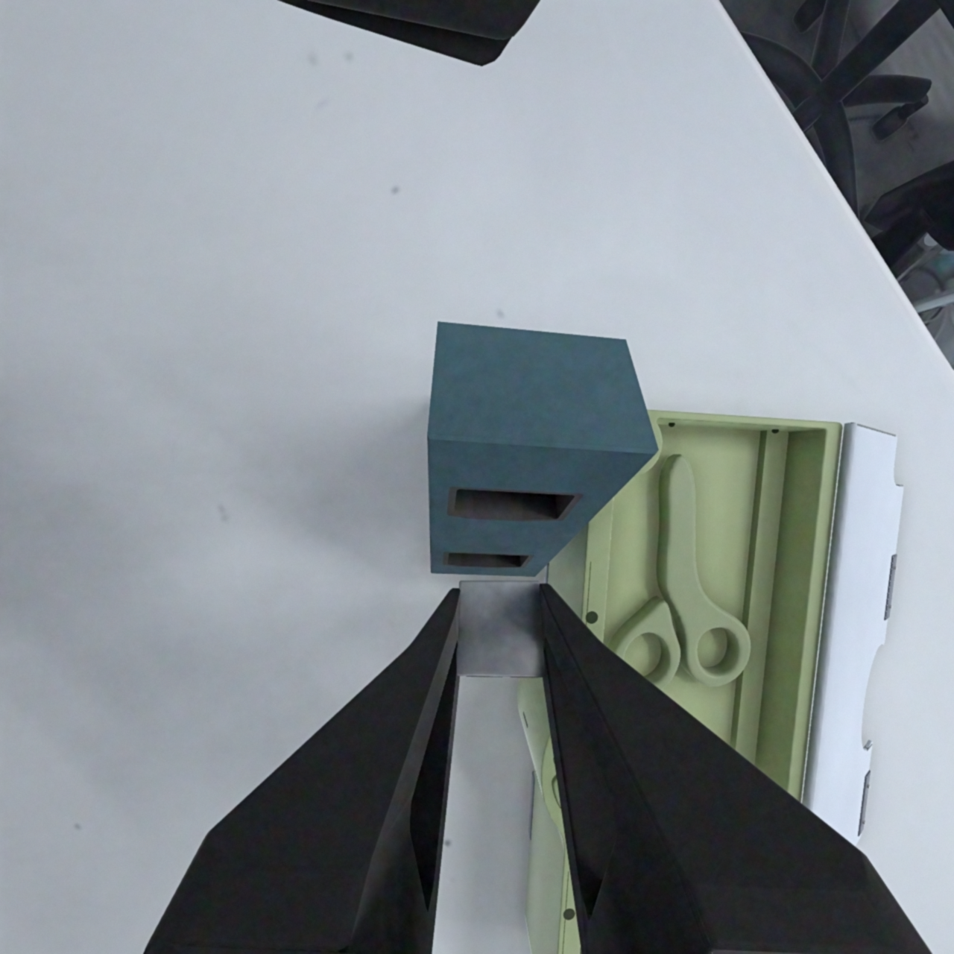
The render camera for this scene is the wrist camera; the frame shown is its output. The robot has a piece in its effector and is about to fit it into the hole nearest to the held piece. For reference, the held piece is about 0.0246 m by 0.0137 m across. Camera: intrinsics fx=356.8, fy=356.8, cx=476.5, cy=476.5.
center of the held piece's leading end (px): [499, 584]
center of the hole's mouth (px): [486, 560]
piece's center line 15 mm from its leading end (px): [500, 636]
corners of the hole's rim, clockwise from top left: [448, 552], [529, 555], [519, 568], [447, 565]
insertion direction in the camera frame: [0.01, -0.87, 0.50]
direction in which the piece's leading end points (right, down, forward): [0.01, -0.87, 0.50]
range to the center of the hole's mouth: 12.1 cm
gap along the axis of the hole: 0.8 cm
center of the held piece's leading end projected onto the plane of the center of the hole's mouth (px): [498, 560]
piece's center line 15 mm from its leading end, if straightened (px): [500, 636]
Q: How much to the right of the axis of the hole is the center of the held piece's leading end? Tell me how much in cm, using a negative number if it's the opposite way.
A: 0.4
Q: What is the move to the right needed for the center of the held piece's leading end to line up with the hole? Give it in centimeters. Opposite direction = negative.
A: -0.4
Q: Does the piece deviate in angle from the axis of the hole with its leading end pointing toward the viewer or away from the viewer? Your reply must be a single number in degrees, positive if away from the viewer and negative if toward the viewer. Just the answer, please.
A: 0.3
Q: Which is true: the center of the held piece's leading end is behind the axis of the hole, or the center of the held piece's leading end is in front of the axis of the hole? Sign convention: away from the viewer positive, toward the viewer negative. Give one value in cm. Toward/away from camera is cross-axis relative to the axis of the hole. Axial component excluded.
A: -0.1
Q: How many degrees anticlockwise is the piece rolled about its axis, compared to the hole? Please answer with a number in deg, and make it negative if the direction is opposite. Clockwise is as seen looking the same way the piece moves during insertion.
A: 8.7
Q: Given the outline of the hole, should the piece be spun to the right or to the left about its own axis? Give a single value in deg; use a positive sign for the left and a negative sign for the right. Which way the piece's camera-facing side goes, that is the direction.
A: -8.7
